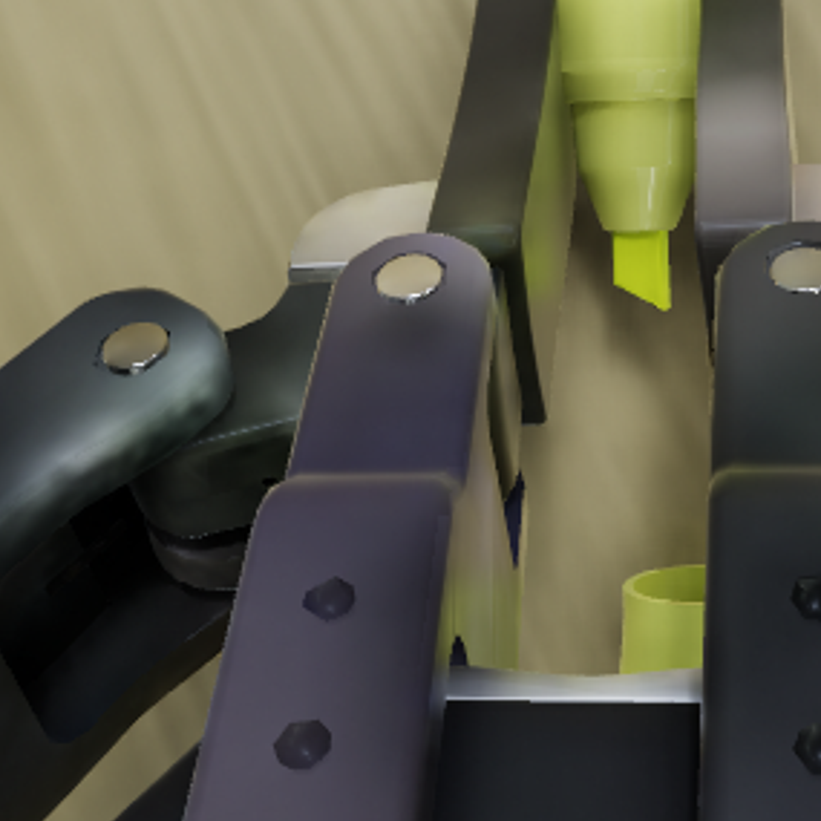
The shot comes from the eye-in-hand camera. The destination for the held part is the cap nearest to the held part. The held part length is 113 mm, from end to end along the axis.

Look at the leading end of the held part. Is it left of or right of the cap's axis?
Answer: Left
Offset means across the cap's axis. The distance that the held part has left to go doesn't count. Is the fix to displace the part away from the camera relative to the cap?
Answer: Yes
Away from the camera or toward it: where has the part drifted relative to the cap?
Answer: Toward it
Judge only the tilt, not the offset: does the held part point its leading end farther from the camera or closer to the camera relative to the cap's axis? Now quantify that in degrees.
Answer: 0°
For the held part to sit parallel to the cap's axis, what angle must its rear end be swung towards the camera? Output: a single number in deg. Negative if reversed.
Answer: 0
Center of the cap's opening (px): x=700, y=583
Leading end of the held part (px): x=652, y=309
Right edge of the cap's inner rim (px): x=769, y=581
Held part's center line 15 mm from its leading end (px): x=647, y=149
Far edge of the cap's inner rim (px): x=698, y=566
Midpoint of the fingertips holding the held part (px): x=635, y=71
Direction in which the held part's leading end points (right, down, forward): [0.03, 1.00, 0.02]
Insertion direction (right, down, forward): [0.05, 1.00, 0.01]
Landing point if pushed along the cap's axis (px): x=665, y=591
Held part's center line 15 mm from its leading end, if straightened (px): x=644, y=149
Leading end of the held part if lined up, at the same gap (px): x=686, y=305
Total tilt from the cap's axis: 1°
